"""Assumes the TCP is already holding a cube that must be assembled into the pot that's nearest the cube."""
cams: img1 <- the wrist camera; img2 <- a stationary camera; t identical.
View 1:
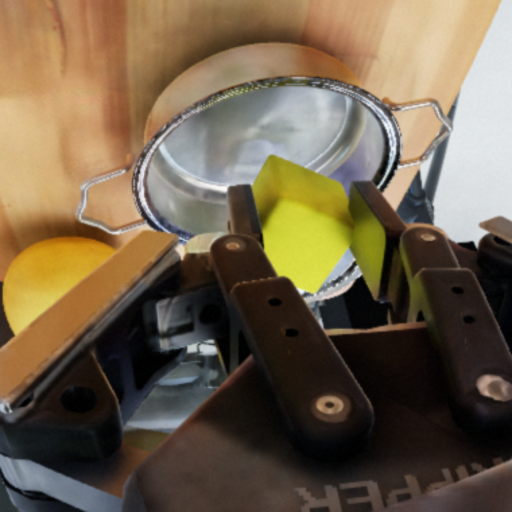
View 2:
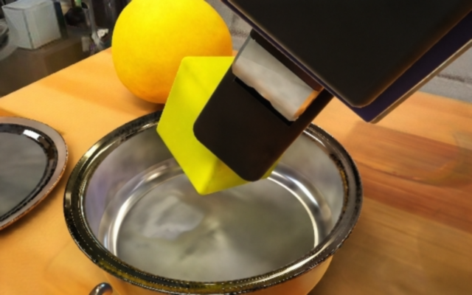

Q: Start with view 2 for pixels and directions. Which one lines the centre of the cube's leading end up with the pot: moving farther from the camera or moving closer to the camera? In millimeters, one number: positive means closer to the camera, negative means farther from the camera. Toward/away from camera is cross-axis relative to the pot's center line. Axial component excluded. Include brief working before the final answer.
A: View 2: leading end at (212,155), pot at (214,171)
View 1: leading end at (287,200), pot at (271,182)
Let g be the gap along the axis, d the offset away from view 2's camera, and s the offset to the right in view 2
s ≈ -0.5 mm
In view 2 it looks 5.4 mm out along the axis: 0.79 g + 0.62 d = 5.4
In view 1 it looks 4.0 mm across the axis (right is positive): -0.95 d - 0.3 s = 4.0
Solving: g = 10.0 mm, d = -4.1 mm
So: -4.1
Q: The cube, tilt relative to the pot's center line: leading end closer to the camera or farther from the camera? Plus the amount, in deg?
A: 7° farther
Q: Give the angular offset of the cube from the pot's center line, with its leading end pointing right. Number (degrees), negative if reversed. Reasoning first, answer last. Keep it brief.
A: Leading end at (212,155)
10 mm back along its center line: (223,133)
If it were straight, that would be at (211,129)
The difference has a component of 12.3 px right
At about 3.19 px/mm, that's 12.3 / 3.19 = 3.9 mm
Its tail end leans asin(3.9 / 10) = 23° that way, so its leading end points left
So: -23
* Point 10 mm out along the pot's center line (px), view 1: (276,204)
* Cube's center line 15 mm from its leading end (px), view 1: (293,224)
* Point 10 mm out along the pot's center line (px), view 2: (213,148)
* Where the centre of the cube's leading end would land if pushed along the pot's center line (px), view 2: (213,179)
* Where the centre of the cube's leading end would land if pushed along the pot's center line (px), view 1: (281,178)
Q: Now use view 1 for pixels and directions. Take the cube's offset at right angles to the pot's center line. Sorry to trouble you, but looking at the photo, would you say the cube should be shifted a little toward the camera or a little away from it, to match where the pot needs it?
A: away
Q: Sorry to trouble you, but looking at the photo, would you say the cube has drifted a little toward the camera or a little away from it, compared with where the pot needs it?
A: toward
